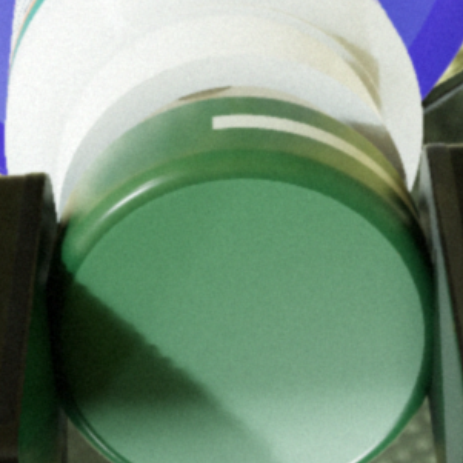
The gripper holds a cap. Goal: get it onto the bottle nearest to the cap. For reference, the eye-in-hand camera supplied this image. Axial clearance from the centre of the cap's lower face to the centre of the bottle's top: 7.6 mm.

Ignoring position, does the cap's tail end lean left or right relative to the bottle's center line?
Left
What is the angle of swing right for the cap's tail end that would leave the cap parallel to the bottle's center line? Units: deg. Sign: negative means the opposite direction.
5
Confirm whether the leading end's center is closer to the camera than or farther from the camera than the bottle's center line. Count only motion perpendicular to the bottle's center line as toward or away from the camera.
Farther
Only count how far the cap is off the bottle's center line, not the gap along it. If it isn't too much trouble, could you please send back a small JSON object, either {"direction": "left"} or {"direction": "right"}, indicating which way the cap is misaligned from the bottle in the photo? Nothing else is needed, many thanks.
{"direction": "left"}
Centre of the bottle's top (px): [235, 223]
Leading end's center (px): [239, 271]
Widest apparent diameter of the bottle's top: 356 px
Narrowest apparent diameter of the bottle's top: 317 px
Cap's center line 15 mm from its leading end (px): [242, 344]
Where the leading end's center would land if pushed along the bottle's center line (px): [232, 239]
